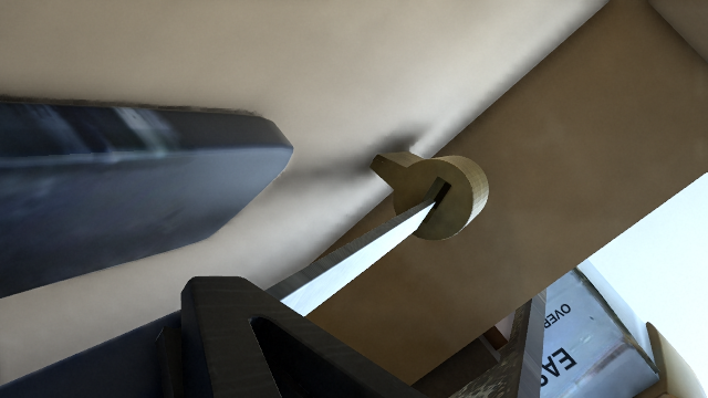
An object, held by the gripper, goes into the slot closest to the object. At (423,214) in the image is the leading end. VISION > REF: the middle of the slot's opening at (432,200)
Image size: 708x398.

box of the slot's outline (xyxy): [412, 175, 452, 224]
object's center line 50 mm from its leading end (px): (393,234)
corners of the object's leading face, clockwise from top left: (430,197), (435,201), (416,229), (411,226)
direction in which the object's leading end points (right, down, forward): [0.33, -0.12, 0.94]
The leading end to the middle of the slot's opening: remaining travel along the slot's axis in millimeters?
Hard to tell when looking along the axis: roughly 0 to 26 mm. A side view would settle it.
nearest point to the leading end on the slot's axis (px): (430,201)
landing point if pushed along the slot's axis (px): (424,213)
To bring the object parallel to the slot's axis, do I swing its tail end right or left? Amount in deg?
left, 0.4 degrees
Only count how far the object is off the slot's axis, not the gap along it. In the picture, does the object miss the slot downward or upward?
It misses downward in the picture.
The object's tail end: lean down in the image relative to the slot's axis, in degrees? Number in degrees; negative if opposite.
1.1
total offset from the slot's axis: 6.6 mm
